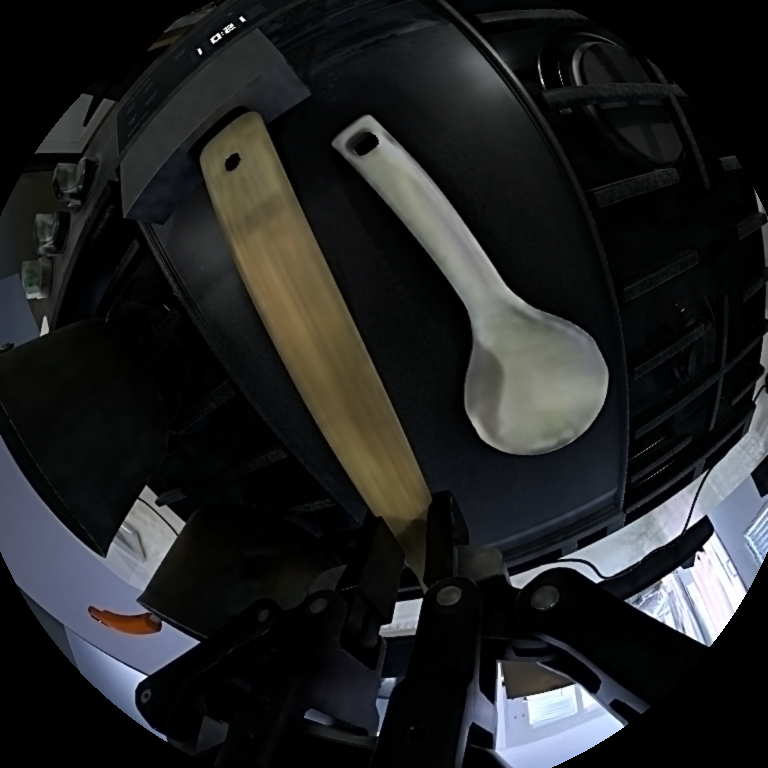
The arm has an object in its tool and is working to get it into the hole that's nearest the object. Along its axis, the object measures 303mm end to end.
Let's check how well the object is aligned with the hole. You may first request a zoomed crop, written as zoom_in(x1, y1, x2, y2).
zoom_in(120, 60, 440, 380)
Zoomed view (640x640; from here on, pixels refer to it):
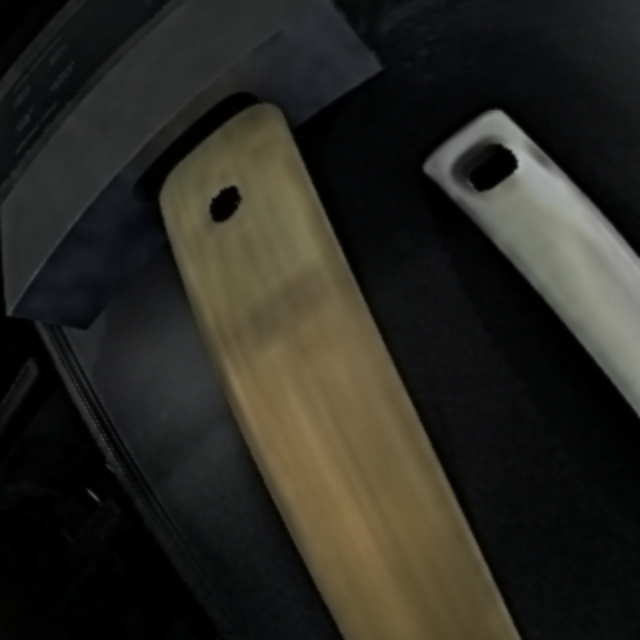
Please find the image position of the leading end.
(212, 146)
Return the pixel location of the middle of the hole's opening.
(190, 147)
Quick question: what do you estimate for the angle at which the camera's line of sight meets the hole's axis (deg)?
37°
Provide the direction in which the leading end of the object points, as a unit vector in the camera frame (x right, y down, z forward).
[-0.43, -0.89, -0.18]
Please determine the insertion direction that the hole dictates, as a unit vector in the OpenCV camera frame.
[-0.44, -0.89, -0.10]
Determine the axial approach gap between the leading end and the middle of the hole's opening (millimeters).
2.4 mm
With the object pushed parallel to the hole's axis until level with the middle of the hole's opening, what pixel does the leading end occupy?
(210, 139)
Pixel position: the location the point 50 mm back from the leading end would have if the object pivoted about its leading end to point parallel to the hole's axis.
(297, 350)
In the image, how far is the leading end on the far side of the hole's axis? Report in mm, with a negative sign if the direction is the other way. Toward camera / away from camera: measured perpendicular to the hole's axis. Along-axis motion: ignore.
0.2
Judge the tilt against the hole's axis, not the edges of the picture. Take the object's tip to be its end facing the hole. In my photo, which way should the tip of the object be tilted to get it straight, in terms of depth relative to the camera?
Away from the camera
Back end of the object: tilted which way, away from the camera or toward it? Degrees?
Away from the camera, 5°
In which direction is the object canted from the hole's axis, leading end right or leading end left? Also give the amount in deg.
0°
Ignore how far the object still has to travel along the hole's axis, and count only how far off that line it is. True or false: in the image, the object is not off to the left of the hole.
True
